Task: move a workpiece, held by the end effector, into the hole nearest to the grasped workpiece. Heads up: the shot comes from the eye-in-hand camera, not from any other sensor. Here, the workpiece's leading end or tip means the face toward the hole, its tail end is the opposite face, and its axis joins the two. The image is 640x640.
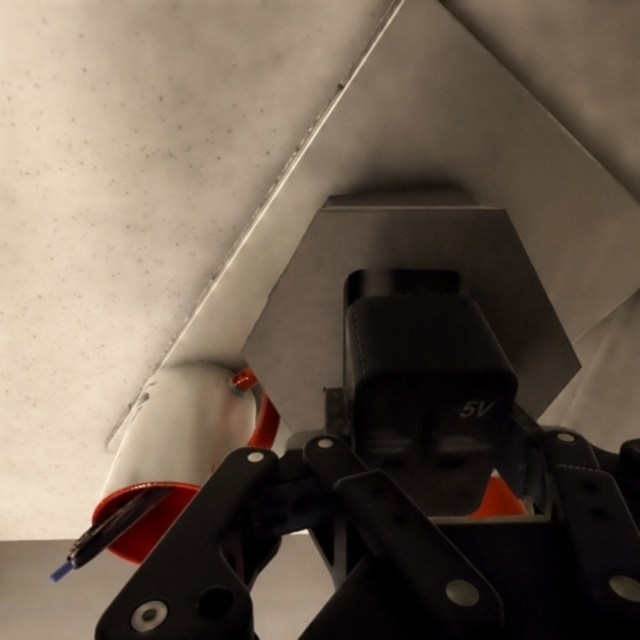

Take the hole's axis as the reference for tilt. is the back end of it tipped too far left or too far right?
right

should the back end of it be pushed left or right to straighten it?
left

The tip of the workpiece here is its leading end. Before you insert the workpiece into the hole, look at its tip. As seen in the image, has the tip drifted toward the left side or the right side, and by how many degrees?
The left side, 6 degrees

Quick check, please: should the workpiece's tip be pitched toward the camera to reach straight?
No

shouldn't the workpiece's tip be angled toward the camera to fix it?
no
